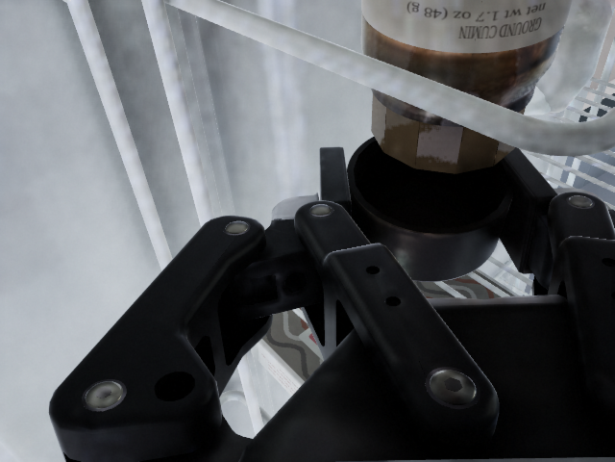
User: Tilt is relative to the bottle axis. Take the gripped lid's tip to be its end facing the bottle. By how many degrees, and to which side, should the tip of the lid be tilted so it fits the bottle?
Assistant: 2° to the left
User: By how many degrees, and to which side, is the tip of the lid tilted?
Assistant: 2° to the right
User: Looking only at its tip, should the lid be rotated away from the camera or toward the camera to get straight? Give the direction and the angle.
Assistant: Away from the camera, 2°
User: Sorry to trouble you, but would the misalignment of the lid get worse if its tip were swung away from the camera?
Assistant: No
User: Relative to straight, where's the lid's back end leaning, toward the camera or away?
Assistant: It's leaning away from the camera.
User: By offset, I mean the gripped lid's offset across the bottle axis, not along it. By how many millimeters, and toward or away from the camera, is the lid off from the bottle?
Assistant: 11.8 mm toward the camera.
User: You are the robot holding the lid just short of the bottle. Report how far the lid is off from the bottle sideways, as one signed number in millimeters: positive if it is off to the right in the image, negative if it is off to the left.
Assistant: -2.1 mm
